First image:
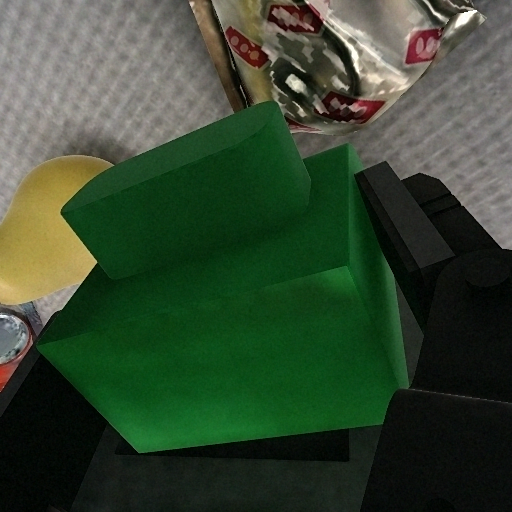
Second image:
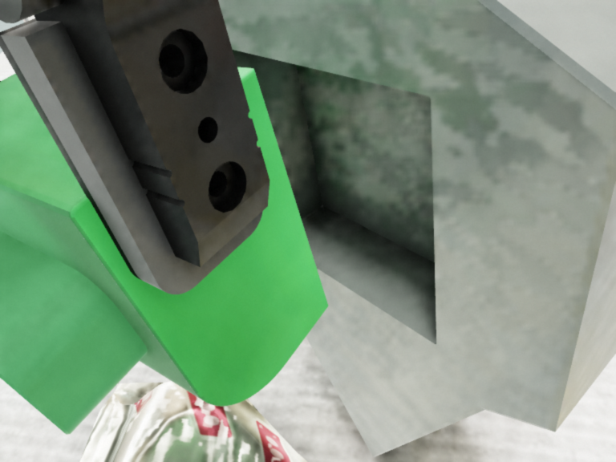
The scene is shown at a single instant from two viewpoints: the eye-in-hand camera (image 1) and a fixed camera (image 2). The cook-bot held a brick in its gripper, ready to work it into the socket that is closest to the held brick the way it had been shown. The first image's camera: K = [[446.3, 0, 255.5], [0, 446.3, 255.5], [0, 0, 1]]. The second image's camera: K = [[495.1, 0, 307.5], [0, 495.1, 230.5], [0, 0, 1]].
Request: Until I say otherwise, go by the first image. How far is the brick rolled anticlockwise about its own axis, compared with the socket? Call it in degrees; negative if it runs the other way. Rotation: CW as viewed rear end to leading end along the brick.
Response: 0

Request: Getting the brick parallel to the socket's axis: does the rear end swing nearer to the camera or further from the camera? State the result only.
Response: nearer

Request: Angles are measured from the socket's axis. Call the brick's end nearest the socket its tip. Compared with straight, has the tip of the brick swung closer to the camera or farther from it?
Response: closer

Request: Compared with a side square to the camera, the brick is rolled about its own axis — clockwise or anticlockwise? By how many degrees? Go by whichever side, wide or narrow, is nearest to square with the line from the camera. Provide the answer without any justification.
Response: 28 degrees clockwise

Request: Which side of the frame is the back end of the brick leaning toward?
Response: Left

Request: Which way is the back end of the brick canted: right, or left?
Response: It's canted left.

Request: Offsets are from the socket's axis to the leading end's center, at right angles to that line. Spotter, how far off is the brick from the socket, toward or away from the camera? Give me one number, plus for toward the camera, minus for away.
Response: +16 mm

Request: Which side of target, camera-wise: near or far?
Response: Near.

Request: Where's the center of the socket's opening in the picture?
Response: (242, 360)

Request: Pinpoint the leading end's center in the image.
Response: (276, 334)

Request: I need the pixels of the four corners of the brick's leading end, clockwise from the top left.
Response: (203, 288), (389, 237), (414, 420), (137, 453)

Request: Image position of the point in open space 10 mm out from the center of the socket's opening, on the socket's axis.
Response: (234, 341)

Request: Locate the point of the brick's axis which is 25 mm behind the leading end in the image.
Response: (234, 261)

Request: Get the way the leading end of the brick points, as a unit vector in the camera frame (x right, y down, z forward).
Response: [0.42, 0.77, 0.48]

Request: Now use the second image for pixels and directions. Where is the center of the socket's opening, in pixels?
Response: (324, 191)

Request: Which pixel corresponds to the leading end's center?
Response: (193, 181)

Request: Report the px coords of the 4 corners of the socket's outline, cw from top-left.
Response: (217, 46), (430, 96), (436, 345), (271, 239)

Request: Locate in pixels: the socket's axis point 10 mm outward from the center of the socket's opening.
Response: (293, 211)

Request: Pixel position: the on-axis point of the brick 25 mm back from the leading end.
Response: (112, 252)

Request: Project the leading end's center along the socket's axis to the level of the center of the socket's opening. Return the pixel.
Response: (274, 137)

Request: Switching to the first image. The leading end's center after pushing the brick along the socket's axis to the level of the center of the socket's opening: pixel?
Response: (291, 388)

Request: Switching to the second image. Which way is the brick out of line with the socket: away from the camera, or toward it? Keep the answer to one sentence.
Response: It is out of line away from the camera.

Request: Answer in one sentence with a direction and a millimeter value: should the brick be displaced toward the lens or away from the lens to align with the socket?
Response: It should be displaced 8 mm toward the lens.

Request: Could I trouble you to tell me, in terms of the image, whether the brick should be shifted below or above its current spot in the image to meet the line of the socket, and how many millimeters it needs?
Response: Below, 18 mm
